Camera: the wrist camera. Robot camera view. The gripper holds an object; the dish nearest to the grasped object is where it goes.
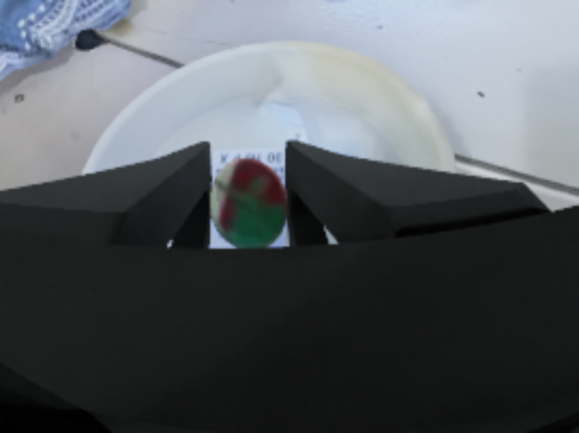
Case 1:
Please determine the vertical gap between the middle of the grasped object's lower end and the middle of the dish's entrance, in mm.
3.2
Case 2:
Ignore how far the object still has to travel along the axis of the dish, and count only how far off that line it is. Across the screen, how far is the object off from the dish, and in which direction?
4.5 mm to the left
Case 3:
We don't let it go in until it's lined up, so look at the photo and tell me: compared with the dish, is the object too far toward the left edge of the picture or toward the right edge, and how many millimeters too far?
Toward the left edge, 4.5 mm
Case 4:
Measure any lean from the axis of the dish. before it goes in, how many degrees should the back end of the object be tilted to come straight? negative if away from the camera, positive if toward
-11°
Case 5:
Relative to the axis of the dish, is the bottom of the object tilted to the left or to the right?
left
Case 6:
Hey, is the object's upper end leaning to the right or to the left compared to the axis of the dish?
right
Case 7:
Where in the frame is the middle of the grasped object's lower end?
[248, 208]
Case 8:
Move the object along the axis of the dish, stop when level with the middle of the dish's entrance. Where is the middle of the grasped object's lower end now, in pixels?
[250, 214]
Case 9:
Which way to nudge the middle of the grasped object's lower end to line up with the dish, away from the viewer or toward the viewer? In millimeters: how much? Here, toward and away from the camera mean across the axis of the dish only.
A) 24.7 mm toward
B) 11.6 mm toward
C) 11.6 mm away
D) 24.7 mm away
C
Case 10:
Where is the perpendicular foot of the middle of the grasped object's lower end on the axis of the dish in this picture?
[250, 168]
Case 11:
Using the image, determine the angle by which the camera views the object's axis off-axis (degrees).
22
